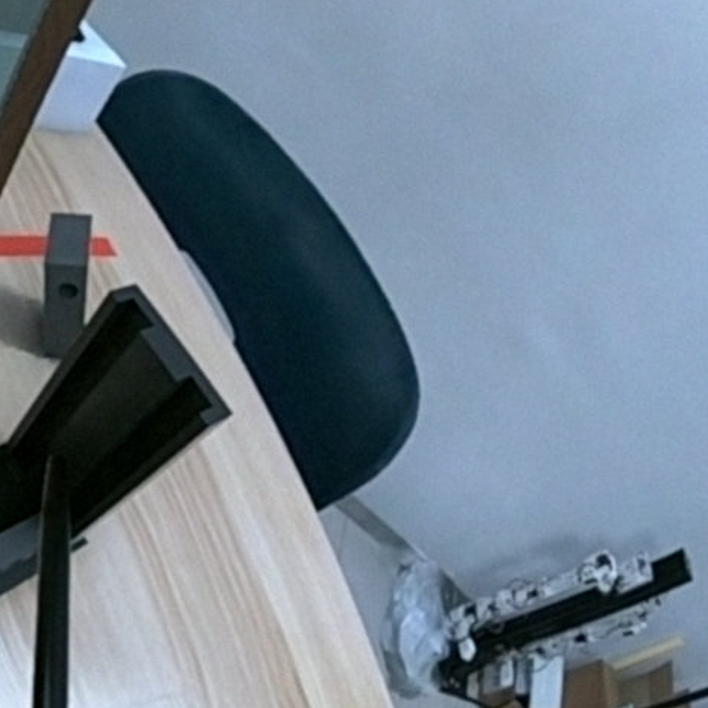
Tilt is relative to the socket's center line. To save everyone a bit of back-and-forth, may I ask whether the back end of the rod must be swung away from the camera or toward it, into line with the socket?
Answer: Away
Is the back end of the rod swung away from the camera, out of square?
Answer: No
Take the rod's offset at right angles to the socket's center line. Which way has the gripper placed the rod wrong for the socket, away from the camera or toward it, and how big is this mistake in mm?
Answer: Toward the camera, 6.1 mm.
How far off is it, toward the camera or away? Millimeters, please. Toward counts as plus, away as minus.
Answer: +6.1 mm
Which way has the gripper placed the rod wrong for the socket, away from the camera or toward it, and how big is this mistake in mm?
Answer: Toward the camera, 6.1 mm.
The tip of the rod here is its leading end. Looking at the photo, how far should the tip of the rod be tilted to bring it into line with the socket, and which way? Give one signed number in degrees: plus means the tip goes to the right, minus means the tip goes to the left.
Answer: 3.2°
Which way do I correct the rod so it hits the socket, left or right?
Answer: left
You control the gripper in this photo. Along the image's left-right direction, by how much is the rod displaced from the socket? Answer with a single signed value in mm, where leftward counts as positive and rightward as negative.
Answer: -3.3 mm
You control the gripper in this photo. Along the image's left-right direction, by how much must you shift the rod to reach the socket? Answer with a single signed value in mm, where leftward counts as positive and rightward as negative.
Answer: +3.3 mm
